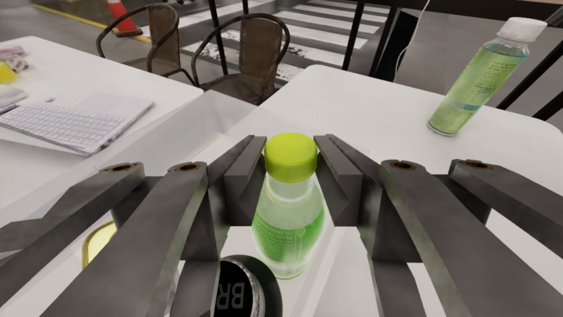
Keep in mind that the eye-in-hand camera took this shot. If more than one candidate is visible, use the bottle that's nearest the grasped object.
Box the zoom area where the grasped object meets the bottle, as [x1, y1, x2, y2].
[250, 120, 350, 220]
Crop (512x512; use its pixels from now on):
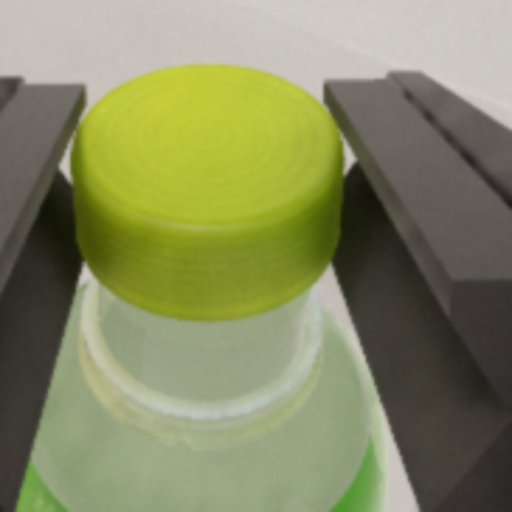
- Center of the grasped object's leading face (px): (206, 222)
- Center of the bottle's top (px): (206, 255)
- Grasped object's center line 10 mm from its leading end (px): (206, 156)
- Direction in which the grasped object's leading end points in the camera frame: [0.04, 0.74, 0.67]
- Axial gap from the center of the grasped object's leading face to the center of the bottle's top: 2.8 mm
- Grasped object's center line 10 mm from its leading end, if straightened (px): (211, 162)
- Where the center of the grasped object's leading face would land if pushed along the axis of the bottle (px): (205, 237)
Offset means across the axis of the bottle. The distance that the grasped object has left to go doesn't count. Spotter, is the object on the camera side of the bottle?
No
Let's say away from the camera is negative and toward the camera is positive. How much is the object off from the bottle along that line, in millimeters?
-2.7 mm
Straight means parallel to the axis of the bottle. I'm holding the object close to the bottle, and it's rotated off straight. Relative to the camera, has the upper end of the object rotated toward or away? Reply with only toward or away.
away
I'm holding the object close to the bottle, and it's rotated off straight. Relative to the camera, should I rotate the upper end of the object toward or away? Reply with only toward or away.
toward
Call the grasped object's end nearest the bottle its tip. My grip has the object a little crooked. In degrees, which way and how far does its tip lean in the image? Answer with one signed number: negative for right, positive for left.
-4°
